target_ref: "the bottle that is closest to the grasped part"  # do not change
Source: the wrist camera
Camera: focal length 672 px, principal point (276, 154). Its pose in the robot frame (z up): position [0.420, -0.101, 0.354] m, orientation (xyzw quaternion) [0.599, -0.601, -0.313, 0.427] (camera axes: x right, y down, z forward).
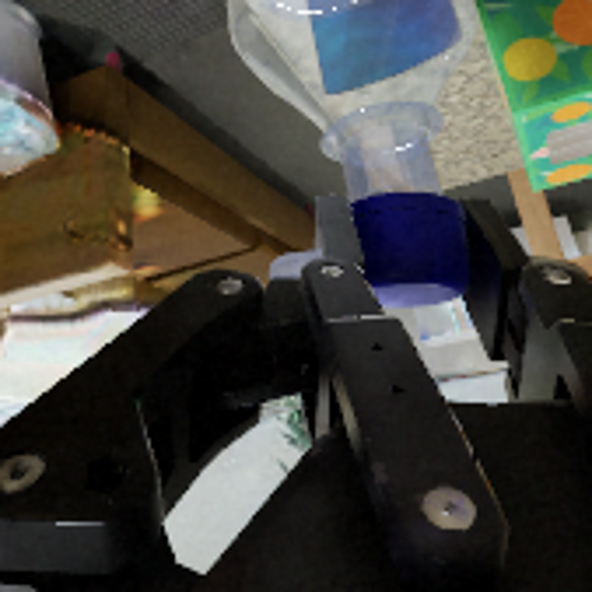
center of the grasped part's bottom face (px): (402, 213)
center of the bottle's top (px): (397, 200)
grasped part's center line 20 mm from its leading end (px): (406, 294)
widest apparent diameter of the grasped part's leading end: 121 px
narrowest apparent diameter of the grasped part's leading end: 41 px
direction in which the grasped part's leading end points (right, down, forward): [0.02, -0.90, 0.43]
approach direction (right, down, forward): [-0.14, -0.89, 0.44]
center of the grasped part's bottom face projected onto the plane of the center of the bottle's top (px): (398, 196)
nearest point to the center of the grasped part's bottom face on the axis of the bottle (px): (401, 217)
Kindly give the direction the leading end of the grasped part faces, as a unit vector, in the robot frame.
[0.03, -0.16, -0.99]
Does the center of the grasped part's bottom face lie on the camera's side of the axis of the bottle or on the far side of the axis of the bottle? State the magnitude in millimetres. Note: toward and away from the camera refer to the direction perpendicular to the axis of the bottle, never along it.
Unclear from this view: probably between 11.0 mm to the camera's side and 0.0 mm. I'd look again from closer, or from another side.
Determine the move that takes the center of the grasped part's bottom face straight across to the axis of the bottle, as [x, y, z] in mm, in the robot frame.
[-2.5, -0.4, 0.0]
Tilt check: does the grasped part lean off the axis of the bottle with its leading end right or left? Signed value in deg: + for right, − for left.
9.2
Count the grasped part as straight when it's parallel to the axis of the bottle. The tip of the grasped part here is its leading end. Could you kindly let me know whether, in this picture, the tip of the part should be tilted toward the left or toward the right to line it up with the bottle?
The tip should be tilted toward the left.
